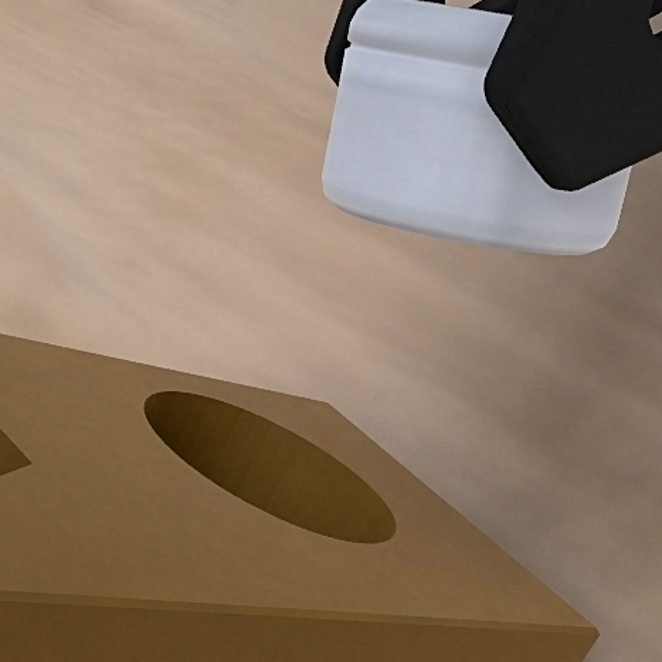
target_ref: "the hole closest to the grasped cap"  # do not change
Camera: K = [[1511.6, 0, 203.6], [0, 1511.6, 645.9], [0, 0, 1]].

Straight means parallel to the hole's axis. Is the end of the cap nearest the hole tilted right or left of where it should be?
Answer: right
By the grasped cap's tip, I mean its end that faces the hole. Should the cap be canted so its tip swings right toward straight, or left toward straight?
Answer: Left
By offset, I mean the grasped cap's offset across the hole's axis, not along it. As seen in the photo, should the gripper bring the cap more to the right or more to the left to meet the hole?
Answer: It should bring it more to the left.
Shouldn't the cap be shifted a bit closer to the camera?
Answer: No
